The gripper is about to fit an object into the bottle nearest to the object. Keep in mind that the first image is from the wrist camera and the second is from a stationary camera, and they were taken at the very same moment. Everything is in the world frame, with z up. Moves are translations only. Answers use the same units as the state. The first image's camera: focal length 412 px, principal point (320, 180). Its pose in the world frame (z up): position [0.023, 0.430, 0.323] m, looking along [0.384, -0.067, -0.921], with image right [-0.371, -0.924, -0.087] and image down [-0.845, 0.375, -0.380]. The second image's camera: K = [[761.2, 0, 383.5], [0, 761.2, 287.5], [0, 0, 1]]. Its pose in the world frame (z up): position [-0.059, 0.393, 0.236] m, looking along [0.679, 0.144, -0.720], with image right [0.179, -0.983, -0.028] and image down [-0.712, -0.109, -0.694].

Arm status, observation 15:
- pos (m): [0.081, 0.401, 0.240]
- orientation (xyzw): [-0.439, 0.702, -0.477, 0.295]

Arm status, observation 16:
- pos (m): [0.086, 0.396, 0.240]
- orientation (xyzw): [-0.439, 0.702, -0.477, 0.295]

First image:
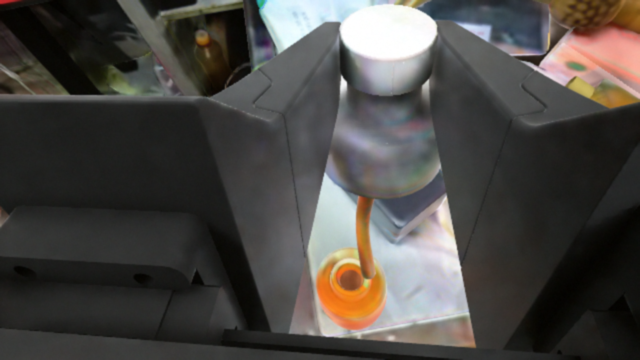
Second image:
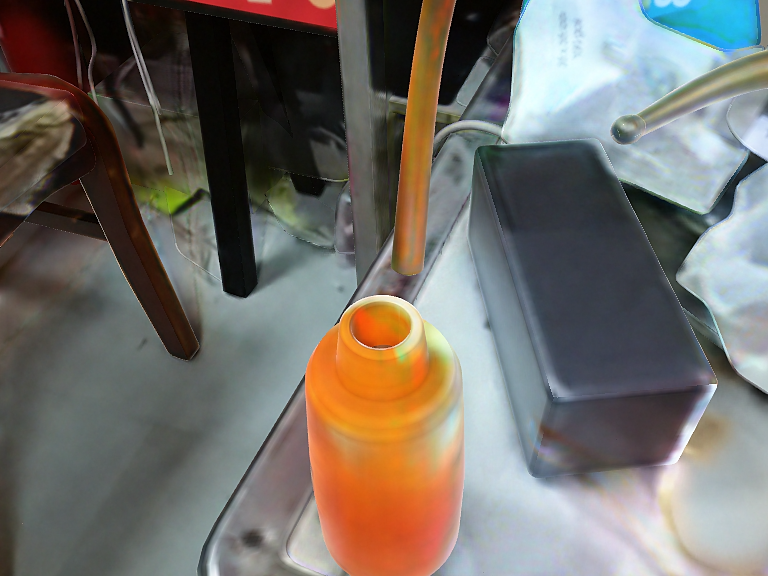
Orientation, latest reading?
[-0.439, 0.702, -0.477, 0.295]
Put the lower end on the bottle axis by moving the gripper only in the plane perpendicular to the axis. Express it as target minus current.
[0.006, 0.007, 0.000]
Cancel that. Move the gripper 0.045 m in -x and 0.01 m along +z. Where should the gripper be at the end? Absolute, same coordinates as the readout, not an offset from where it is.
[0.041, 0.396, 0.250]
